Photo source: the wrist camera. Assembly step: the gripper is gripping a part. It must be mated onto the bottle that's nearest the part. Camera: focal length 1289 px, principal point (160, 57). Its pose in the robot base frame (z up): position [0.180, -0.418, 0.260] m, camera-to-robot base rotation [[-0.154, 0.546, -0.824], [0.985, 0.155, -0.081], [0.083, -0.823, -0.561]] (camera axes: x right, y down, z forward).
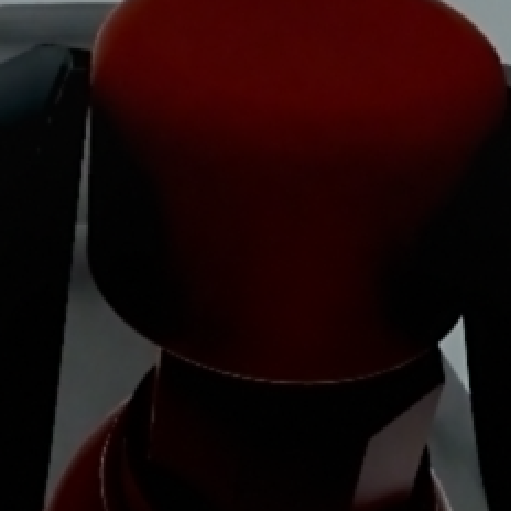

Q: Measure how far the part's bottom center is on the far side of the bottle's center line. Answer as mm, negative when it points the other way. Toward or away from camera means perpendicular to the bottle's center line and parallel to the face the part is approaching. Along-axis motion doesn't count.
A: -2.1

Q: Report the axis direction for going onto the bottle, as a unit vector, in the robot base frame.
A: [0.00, 0.00, -1.00]

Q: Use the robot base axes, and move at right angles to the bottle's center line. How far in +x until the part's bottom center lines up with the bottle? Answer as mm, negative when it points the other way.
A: -1.9

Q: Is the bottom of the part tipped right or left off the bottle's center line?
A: right

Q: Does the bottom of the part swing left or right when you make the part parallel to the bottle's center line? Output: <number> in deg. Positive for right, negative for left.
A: -3

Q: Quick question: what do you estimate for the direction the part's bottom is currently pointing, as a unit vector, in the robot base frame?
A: [0.11, 0.05, -0.99]

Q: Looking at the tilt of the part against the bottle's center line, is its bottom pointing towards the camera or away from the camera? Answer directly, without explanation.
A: towards

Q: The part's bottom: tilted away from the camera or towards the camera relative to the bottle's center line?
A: towards
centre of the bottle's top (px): (302, 321)
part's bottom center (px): (276, 256)
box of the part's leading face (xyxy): [87, 156, 468, 386]
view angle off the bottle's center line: 45°
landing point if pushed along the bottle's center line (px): (262, 331)
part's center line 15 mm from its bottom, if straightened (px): (303, 106)
